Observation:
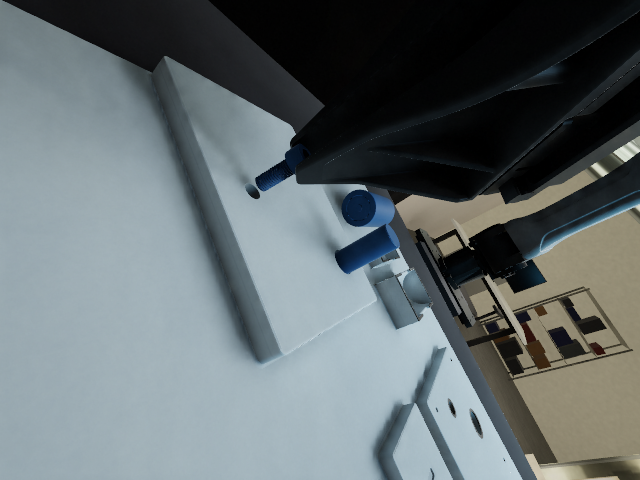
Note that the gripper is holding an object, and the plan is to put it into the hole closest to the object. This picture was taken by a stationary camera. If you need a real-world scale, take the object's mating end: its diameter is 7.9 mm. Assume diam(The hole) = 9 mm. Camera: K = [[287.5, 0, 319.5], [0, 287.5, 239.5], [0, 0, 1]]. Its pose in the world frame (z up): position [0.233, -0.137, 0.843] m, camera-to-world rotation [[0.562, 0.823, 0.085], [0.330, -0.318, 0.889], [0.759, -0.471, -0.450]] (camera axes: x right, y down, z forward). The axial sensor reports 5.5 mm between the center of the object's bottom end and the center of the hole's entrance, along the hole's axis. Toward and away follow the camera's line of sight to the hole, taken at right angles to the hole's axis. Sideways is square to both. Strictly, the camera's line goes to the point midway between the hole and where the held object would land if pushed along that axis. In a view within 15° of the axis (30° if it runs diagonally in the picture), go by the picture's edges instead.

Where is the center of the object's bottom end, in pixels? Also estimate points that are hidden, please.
(260, 184)
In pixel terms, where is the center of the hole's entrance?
(252, 191)
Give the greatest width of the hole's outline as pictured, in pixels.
19 px
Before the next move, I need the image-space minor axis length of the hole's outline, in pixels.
10 px
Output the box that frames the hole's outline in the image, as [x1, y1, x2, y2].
[245, 183, 259, 198]
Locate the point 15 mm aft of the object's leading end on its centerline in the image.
(284, 169)
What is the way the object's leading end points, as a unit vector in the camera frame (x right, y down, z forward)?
[-0.83, 0.38, 0.41]
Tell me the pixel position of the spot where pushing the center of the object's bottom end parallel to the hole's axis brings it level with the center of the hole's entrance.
(252, 190)
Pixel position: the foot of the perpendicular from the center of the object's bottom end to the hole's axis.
(260, 184)
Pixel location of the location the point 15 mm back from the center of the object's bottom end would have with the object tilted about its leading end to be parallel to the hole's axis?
(282, 166)
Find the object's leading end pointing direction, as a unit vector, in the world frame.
[-0.12, -0.03, -0.99]
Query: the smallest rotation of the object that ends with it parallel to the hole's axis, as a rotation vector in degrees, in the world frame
[1, -7, 0]
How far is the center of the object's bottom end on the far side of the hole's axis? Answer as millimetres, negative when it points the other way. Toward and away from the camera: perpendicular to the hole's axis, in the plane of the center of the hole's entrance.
0.3
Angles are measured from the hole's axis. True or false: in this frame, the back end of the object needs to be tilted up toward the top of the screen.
True
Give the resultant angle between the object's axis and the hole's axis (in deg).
7°
